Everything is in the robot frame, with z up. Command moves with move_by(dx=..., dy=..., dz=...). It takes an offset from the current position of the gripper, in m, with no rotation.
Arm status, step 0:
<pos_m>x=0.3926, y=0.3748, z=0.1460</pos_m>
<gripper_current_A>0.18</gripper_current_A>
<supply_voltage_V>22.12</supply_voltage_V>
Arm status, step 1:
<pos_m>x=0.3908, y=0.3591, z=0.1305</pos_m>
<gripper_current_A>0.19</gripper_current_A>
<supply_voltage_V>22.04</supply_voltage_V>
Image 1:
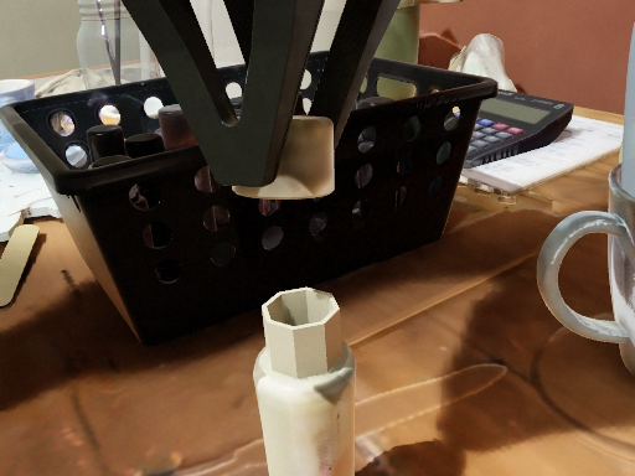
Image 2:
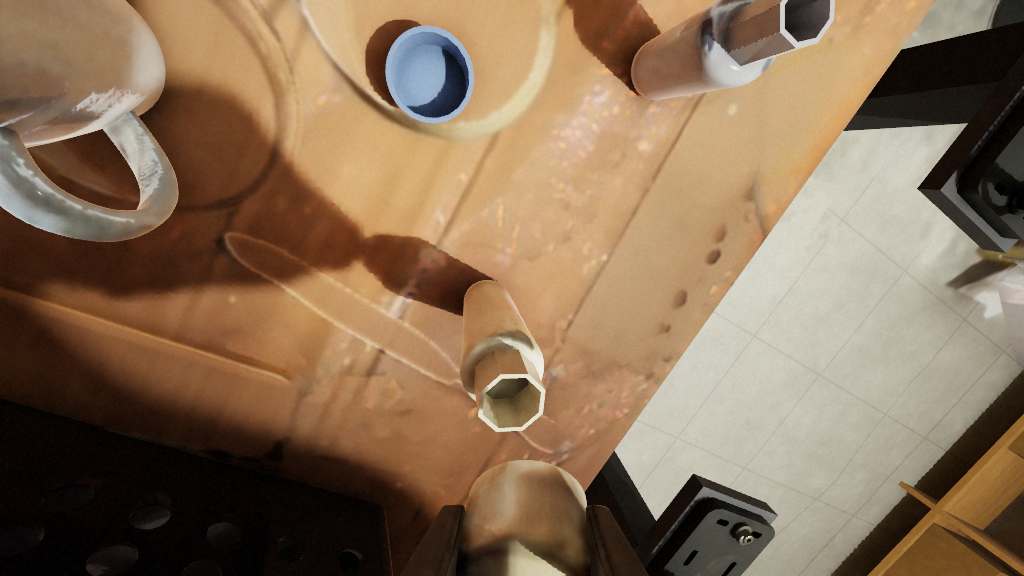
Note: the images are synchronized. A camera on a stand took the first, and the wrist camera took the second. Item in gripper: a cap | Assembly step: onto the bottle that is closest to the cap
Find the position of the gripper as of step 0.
x=0.3926, y=0.3748, z=0.1460

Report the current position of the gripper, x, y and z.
x=0.3908, y=0.3591, z=0.1305
